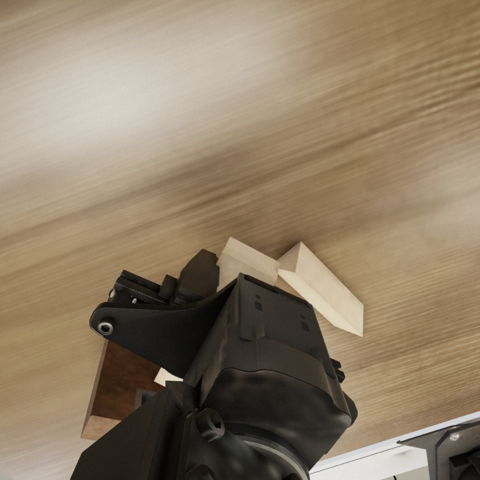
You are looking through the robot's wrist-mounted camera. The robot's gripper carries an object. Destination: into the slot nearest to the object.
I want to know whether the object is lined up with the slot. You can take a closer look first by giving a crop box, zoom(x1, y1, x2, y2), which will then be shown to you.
zoom(60, 240, 300, 480)
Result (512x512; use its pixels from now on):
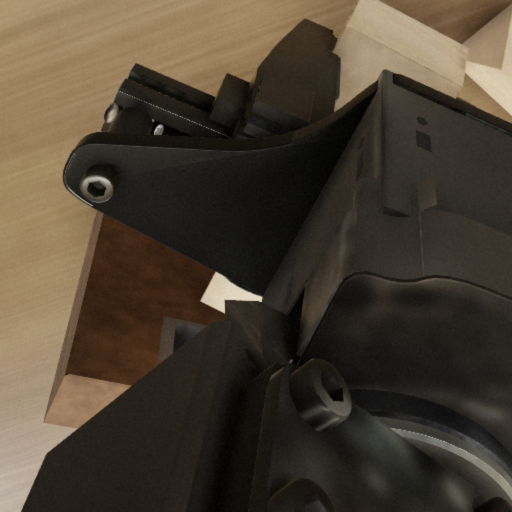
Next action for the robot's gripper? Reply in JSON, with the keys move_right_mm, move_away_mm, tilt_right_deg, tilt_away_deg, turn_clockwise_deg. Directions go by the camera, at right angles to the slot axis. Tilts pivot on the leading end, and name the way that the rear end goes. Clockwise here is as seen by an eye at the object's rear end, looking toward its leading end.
{"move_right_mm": 0.3, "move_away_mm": 2.9, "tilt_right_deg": 0, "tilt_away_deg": -3, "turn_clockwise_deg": -18}
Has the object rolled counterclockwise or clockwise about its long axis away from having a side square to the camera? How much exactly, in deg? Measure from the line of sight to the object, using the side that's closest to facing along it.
Counterclockwise, 6°
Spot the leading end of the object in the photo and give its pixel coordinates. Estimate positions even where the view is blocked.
(250, 322)
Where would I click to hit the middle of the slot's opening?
(234, 352)
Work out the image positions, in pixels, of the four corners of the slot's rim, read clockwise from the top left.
(176, 322), (291, 347), (292, 382), (172, 358)
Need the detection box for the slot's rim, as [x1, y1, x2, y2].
[172, 322, 292, 382]
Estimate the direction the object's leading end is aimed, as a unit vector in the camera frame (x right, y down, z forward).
[-0.45, 0.83, 0.33]
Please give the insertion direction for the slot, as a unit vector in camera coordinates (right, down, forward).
[-0.44, 0.81, 0.38]
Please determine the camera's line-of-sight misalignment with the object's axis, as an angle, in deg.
48°
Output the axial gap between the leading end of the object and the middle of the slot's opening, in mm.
15 mm
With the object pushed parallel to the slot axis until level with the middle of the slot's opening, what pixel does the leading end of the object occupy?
(229, 359)
